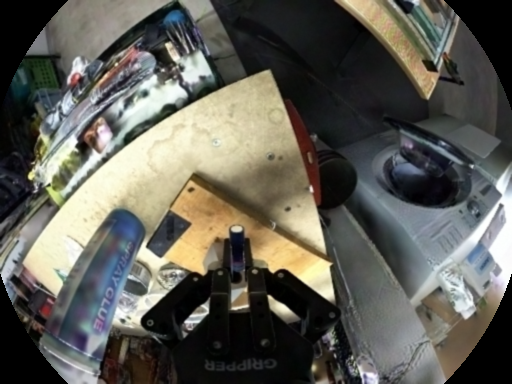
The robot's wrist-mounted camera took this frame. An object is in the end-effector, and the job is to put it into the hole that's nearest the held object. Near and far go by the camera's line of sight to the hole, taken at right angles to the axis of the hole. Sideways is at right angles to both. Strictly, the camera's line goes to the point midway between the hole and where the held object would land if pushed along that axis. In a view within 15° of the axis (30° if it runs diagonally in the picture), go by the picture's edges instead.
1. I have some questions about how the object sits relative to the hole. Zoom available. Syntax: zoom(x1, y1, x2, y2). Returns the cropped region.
zoom(190, 200, 290, 300)
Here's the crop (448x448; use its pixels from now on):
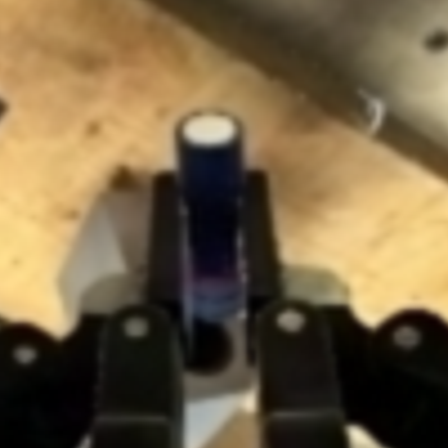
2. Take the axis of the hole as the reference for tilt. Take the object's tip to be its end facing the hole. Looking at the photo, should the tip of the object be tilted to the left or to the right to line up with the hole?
To the left.
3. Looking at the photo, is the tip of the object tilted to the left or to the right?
To the right.
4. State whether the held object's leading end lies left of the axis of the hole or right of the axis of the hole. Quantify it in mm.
left, 1 mm
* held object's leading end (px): [217, 304]
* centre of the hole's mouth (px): [195, 339]
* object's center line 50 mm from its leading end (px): [209, 129]
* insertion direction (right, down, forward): [-0.45, 0.78, 0.43]
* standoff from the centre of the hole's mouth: 17 mm
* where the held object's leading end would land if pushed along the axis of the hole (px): [189, 341]
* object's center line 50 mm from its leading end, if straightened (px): [319, 164]
